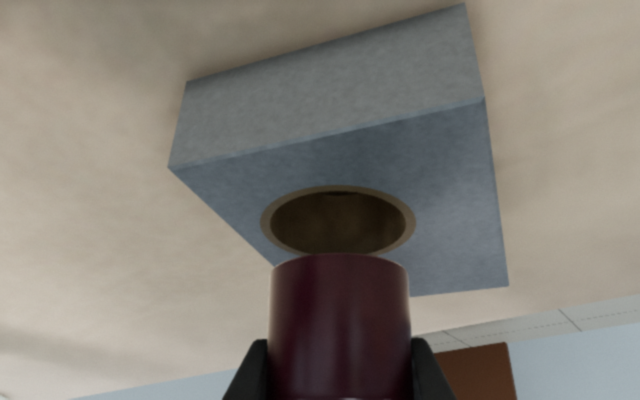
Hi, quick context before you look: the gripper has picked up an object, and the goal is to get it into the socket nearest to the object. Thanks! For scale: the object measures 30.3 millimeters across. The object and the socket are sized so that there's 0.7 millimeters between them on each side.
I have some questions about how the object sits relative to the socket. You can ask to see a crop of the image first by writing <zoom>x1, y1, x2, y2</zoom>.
<zoom>150, 90, 460, 400</zoom>
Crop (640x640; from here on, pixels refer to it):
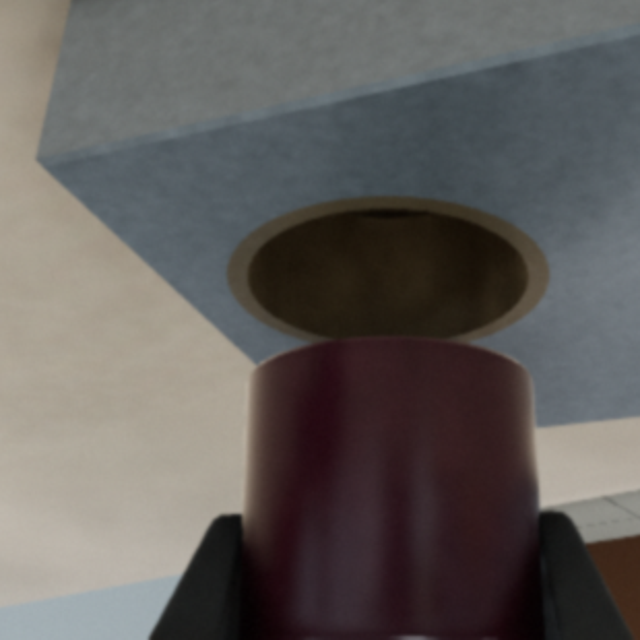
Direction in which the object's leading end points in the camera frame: [0.01, -0.89, 0.45]
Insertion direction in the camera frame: [0.02, -0.85, 0.53]
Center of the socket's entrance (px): (387, 284)
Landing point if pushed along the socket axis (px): (388, 282)
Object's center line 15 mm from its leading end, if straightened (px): (389, 526)
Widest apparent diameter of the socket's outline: 280 px
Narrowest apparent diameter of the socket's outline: 136 px
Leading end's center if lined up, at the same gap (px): (387, 387)
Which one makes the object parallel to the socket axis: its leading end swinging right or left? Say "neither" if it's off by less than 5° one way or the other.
neither
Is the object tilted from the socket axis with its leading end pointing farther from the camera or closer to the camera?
Closer
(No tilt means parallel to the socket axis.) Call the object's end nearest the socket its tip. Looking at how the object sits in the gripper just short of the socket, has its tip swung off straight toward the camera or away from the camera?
Its tip has swung 5° toward the camera.
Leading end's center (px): (388, 385)
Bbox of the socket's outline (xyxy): [248, 208, 527, 344]
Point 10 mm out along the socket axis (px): (387, 365)
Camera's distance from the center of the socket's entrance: 11.7 cm
